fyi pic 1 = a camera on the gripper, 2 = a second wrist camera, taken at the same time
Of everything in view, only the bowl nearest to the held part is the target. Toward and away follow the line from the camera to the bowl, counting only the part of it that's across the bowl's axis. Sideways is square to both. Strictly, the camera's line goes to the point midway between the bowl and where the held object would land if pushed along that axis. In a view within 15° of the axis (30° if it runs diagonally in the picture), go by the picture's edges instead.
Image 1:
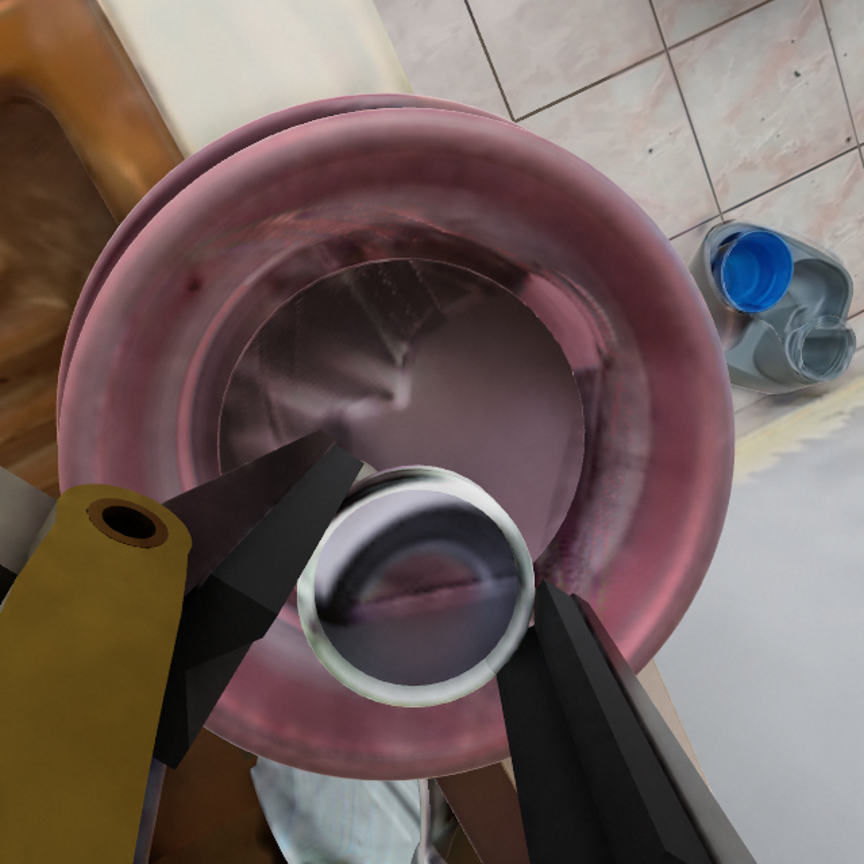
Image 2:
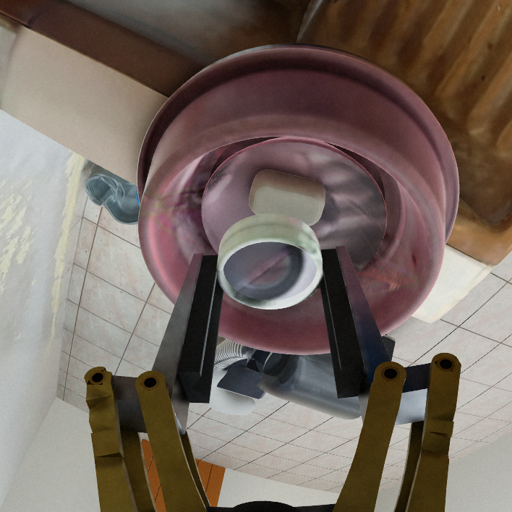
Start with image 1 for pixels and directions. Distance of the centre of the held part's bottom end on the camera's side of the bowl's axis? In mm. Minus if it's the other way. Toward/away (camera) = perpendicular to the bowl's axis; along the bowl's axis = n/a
-16.5

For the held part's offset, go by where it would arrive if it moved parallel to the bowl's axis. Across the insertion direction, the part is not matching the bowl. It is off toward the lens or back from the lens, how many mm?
Back from the lens, 16.5 mm.

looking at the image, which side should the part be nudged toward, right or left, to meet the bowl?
right

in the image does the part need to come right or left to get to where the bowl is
right

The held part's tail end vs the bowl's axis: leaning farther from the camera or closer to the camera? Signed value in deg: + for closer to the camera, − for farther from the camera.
8
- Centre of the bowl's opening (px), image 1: [431, 474]
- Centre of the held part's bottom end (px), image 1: [414, 568]
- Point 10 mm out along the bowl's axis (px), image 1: [437, 485]
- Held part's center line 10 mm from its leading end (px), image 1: [416, 583]
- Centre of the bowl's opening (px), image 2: [287, 268]
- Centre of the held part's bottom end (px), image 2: [269, 252]
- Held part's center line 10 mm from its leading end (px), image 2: [270, 266]
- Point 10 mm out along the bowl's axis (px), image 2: [285, 281]
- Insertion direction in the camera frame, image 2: [0.14, -0.47, 0.87]
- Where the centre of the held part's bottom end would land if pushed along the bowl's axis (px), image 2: [272, 239]
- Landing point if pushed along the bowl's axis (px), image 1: [410, 552]
